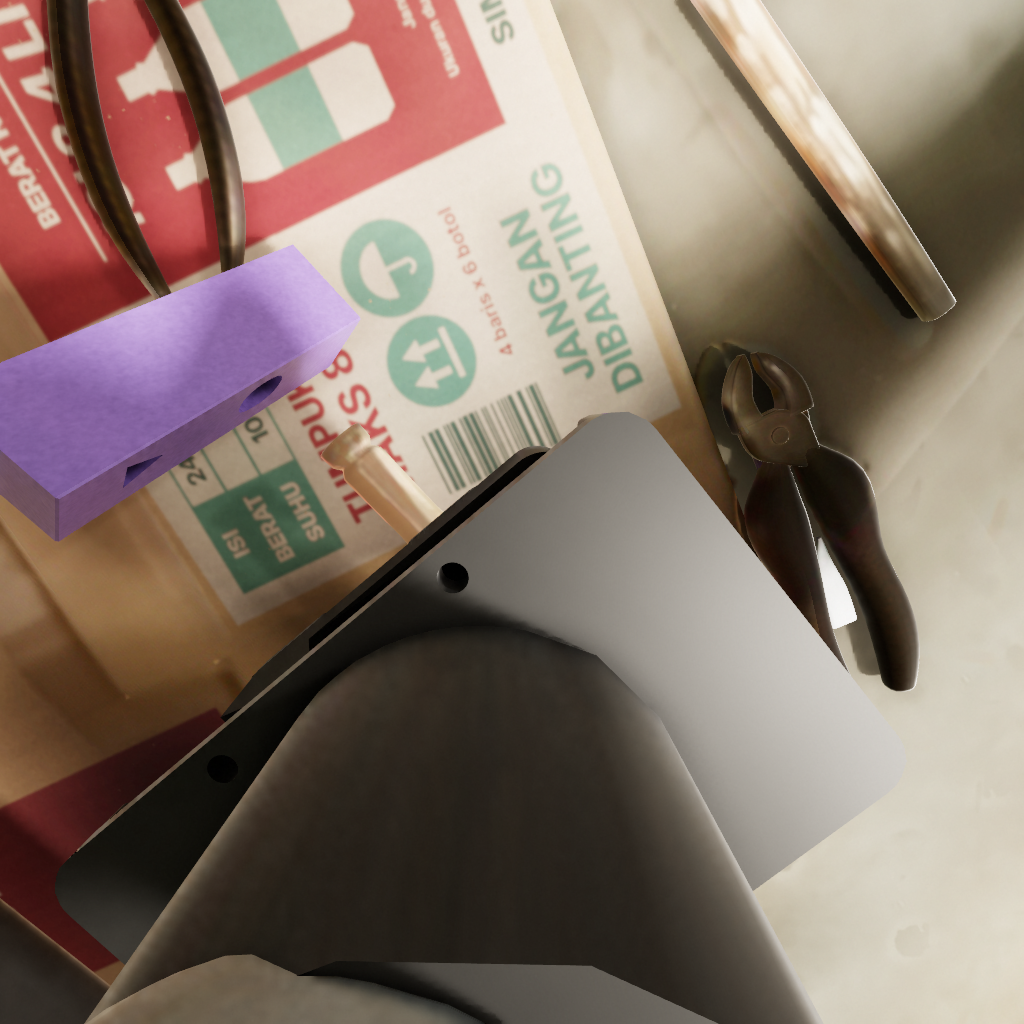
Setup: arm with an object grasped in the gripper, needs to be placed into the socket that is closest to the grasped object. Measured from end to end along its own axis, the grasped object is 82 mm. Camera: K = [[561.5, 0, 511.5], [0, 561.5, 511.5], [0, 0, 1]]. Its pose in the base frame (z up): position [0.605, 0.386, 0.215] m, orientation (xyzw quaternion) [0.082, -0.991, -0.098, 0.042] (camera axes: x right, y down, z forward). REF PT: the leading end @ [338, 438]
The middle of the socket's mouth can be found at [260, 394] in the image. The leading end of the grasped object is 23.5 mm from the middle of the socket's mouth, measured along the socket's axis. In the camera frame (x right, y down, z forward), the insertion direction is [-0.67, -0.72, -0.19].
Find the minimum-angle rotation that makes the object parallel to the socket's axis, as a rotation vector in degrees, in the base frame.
[0, 0, 0]
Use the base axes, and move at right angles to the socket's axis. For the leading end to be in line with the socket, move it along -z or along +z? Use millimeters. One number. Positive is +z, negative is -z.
1.3
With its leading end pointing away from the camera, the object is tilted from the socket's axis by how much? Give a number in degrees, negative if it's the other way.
-0.2
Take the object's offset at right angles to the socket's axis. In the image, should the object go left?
Yes
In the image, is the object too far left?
No
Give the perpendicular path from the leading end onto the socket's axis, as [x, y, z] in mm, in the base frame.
[4.1, 5.3, 1.3]
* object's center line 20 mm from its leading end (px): [386, 488]
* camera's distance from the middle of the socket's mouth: 17.9 cm
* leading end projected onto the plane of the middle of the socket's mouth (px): [278, 378]
